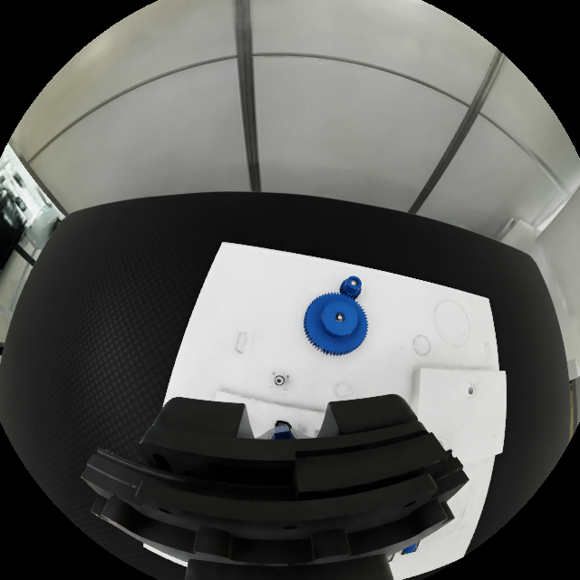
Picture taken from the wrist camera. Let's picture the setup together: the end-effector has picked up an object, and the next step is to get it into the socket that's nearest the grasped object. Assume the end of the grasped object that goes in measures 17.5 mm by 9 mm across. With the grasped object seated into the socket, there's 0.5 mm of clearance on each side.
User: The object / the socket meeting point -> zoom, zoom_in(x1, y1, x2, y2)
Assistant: zoom_in(240, 390, 340, 490)
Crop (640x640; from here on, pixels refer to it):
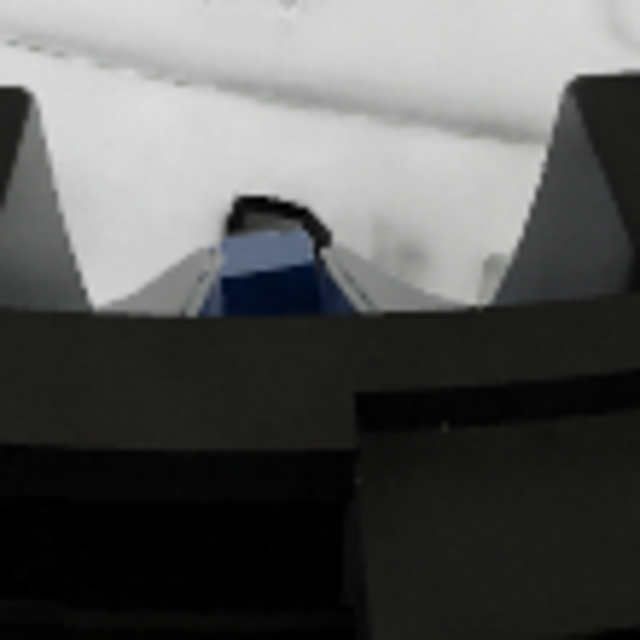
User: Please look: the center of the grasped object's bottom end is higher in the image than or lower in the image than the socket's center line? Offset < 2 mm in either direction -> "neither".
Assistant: neither
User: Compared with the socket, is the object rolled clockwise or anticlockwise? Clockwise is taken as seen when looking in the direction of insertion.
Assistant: Anticlockwise
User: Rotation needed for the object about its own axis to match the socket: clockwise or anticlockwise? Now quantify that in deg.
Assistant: Clockwise, 22 deg
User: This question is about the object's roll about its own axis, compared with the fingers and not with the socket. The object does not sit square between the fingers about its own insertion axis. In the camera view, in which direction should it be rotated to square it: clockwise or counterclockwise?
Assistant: Clockwise
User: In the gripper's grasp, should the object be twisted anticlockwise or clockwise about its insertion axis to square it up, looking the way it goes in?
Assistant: Clockwise
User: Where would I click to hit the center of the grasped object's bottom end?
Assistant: (273, 294)
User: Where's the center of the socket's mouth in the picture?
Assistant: (270, 283)
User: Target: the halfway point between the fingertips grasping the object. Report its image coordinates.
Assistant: (264, 275)
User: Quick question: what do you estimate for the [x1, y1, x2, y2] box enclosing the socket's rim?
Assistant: [219, 210, 316, 349]
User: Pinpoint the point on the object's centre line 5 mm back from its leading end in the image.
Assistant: (273, 305)
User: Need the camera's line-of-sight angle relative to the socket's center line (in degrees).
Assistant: 9 deg
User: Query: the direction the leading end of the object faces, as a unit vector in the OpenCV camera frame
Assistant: [-0.05, 0.36, 0.93]
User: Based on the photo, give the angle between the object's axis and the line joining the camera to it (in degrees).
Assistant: 17 deg
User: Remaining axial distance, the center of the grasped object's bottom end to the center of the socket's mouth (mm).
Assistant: Hard to tell when looking along the axis: probably 0 to 14 mm. A look from the side would settle it.
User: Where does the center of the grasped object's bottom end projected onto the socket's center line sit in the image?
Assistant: (270, 293)
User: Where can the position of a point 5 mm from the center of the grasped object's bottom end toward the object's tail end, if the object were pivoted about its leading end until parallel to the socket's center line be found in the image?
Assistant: (273, 300)
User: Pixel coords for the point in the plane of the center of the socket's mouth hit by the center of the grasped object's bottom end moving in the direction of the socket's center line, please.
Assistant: (272, 283)
